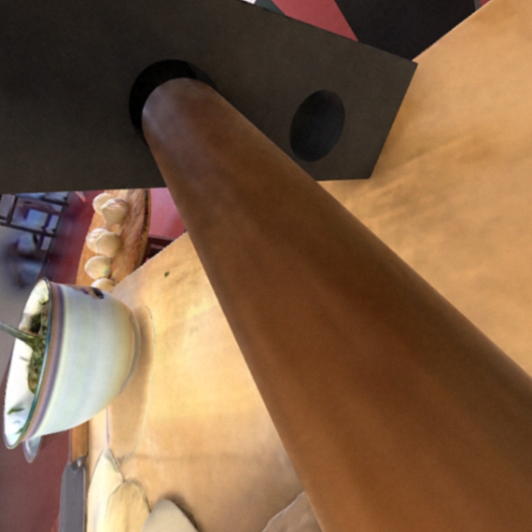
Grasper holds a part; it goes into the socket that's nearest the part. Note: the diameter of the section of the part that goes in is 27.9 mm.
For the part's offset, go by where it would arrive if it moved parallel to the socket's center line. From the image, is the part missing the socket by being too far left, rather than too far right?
No
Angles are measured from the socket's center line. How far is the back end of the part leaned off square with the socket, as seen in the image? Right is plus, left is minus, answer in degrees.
-3.1°
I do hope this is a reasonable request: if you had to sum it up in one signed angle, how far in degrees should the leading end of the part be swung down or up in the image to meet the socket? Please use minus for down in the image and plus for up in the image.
-2.5°
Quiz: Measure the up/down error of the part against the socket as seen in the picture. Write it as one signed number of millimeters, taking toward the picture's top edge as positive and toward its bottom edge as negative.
-2.4 mm
